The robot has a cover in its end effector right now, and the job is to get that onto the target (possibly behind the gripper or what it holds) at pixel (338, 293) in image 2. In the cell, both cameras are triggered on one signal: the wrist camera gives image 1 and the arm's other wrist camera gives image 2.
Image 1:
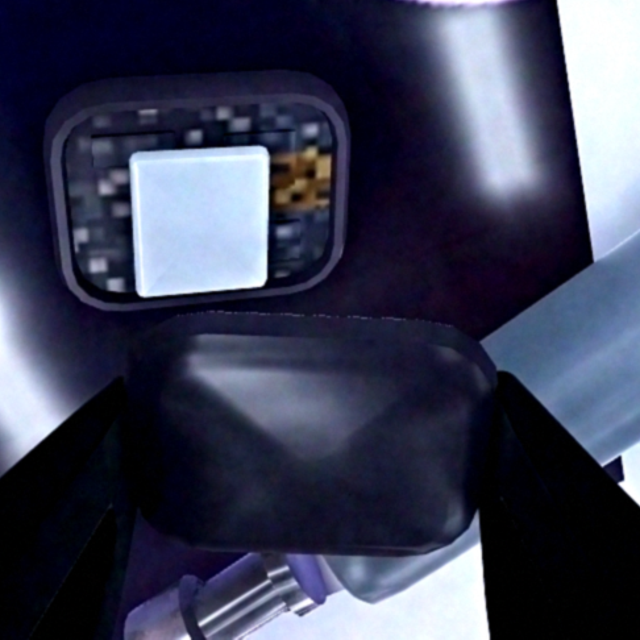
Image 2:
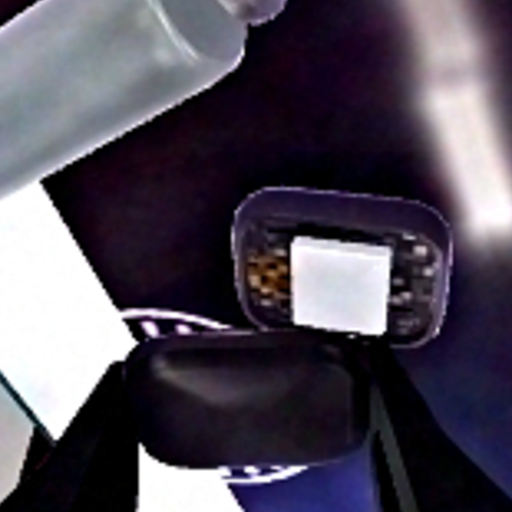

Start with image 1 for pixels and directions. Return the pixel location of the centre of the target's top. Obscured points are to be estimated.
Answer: (202, 228)
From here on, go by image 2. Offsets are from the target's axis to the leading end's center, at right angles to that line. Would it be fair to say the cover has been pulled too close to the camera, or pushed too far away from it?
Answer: pulled
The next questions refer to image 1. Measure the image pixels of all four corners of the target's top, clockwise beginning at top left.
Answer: (128, 159), (271, 152), (268, 290), (135, 301)
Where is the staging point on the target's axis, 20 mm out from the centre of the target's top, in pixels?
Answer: (214, 310)
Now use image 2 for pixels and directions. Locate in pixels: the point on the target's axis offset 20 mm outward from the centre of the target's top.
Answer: (321, 367)
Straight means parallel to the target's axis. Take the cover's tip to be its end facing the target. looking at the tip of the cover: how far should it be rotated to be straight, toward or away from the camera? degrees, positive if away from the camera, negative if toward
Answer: -4°
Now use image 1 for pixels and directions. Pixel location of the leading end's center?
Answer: (310, 432)
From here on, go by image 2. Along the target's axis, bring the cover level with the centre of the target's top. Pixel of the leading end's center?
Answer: (290, 261)
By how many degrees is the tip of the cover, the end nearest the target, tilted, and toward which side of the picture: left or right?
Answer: 13° to the left
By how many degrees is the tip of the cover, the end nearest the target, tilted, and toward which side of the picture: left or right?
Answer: 13° to the left
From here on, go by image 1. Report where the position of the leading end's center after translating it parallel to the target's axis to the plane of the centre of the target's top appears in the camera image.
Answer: (267, 265)
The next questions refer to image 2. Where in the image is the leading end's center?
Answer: (250, 398)
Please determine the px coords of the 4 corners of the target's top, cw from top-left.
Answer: (289, 244), (390, 257), (384, 338), (291, 326)
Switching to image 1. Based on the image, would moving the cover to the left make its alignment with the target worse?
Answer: No
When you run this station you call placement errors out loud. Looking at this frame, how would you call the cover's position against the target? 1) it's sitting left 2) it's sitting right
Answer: 2
